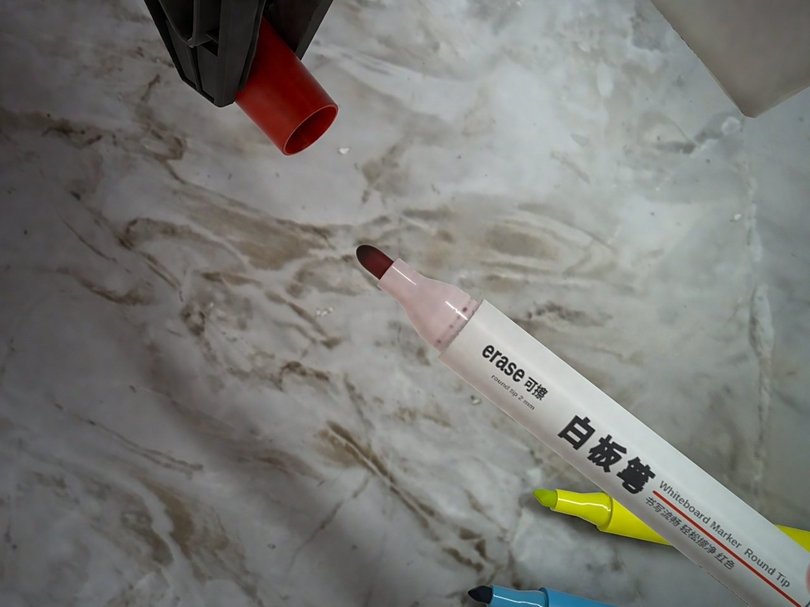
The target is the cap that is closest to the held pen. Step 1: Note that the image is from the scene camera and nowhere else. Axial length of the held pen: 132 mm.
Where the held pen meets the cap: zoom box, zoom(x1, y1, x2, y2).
zoom(150, 60, 470, 380)
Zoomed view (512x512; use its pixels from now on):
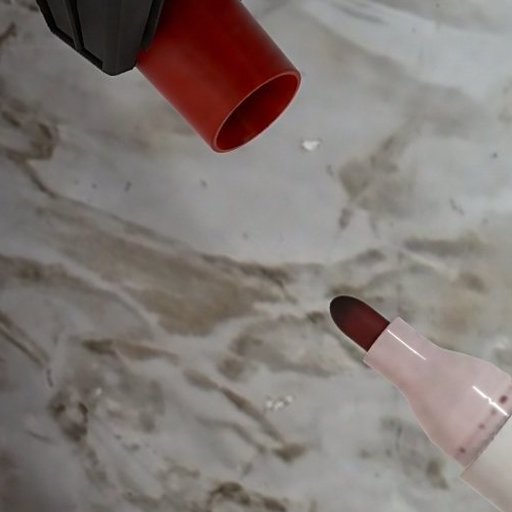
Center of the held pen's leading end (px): x=331, y=300
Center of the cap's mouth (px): x=257, y=112
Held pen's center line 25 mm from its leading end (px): x=485, y=421
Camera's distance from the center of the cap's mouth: 14.6 cm
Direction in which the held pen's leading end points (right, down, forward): [-0.78, -0.62, 0.03]
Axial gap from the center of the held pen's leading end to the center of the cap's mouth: 26 mm
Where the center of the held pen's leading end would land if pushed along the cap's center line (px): x=199, y=147
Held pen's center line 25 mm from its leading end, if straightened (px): x=460, y=448
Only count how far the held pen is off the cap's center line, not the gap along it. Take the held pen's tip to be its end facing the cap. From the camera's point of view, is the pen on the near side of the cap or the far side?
The near side.
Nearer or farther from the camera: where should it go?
farther
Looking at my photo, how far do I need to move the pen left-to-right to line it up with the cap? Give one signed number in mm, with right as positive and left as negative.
+9 mm
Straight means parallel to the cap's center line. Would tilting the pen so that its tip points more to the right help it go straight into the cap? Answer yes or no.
yes
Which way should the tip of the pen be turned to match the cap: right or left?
Right
